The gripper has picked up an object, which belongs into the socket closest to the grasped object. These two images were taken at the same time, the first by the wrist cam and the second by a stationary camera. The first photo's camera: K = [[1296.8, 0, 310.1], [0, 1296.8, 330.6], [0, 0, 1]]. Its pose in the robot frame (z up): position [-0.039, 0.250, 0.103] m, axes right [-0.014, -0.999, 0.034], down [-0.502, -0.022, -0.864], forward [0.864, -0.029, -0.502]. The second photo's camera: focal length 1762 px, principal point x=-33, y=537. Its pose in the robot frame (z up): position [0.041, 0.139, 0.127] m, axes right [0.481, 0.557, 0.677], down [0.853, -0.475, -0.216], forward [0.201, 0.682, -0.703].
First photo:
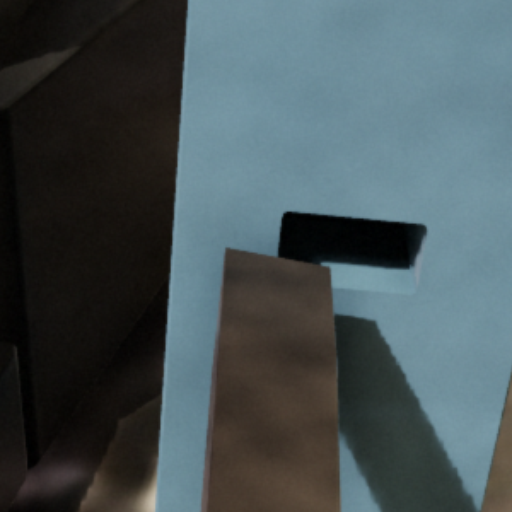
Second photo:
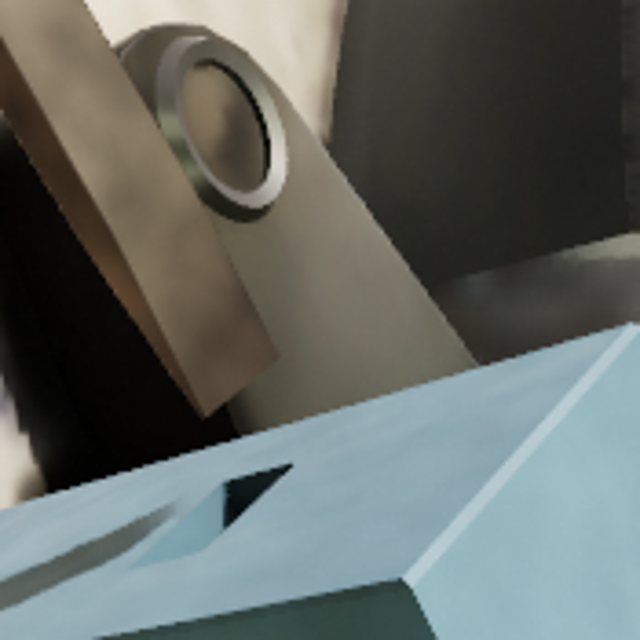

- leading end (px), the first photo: x=277, y=260
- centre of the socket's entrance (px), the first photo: x=350, y=253
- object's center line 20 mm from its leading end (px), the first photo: x=273, y=389
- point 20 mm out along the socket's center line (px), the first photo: x=360, y=358
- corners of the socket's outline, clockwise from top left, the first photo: x=282, y=210, x=428, y=224, x=416, y=295, x=274, y=282
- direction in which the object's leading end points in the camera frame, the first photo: [0.00, -0.57, 0.82]
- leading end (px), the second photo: x=241, y=387
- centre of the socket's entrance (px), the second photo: x=212, y=515
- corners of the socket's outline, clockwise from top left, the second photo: x=124, y=570, x=223, y=481, x=298, y=461, x=201, y=552
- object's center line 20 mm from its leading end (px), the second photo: x=108, y=165
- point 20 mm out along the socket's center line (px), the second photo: x=91, y=285
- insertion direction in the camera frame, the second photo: [0.48, 0.85, 0.20]
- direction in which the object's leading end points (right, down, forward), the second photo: [0.53, 0.84, 0.14]
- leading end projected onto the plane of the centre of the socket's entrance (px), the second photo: x=281, y=464
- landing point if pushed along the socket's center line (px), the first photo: x=278, y=227
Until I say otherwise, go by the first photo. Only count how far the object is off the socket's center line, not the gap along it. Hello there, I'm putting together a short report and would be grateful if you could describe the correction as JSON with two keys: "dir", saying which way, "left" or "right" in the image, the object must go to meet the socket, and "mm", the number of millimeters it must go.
{"dir": "right", "mm": 7}
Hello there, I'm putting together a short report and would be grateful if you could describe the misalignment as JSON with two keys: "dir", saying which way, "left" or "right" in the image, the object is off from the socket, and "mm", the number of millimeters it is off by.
{"dir": "left", "mm": 7}
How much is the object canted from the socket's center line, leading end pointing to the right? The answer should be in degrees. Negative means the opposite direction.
1
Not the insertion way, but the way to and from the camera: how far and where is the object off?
3 mm too close to the camera
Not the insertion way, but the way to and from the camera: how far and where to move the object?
3 mm farther from the camera
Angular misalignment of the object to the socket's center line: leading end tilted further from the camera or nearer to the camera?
nearer
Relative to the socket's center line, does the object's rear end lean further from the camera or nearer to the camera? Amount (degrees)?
further, 5°
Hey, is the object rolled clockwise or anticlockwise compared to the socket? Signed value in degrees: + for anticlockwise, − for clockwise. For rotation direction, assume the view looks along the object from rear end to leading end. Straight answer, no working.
-6
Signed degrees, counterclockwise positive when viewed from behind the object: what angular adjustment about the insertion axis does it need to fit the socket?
+6
